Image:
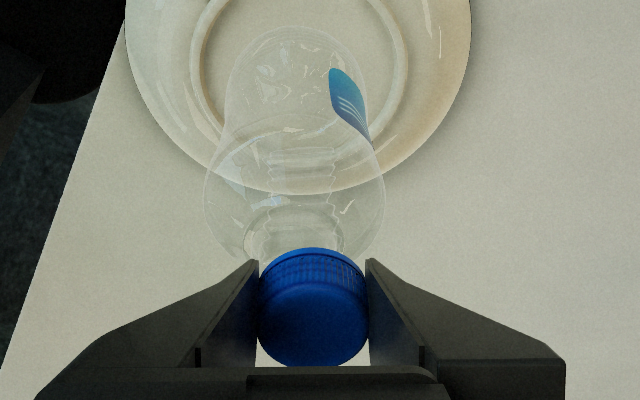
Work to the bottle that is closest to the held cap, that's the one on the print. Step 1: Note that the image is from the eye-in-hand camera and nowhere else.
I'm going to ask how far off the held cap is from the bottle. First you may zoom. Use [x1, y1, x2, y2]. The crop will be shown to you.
[160, 170, 390, 400]
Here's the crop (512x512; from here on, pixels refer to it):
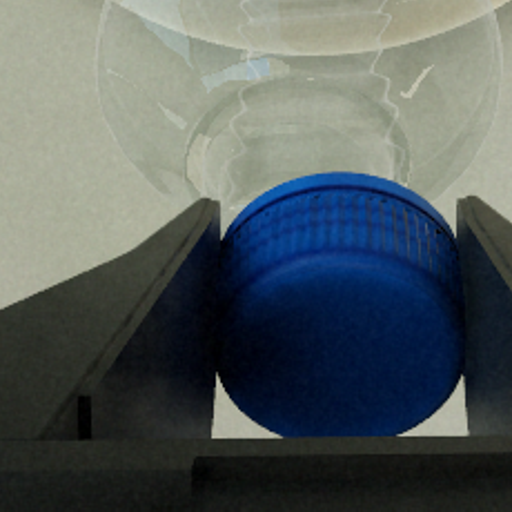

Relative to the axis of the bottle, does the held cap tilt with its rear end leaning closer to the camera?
Yes

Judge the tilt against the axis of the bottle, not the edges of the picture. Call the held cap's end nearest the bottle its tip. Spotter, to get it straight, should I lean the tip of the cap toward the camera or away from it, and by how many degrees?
Toward the camera, 4°

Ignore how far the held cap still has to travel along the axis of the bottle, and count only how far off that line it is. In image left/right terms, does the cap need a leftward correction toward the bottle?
Yes

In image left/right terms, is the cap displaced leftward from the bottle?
No
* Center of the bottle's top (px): (296, 249)
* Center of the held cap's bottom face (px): (338, 271)
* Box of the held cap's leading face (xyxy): [215, 170, 461, 363]
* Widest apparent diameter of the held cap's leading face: 246 px
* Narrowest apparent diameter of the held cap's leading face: 193 px
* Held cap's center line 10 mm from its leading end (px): (340, 323)
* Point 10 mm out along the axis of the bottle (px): (295, 304)
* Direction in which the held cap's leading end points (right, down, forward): [-0.03, -0.51, 0.86]
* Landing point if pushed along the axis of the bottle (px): (338, 249)
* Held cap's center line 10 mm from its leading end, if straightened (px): (339, 328)
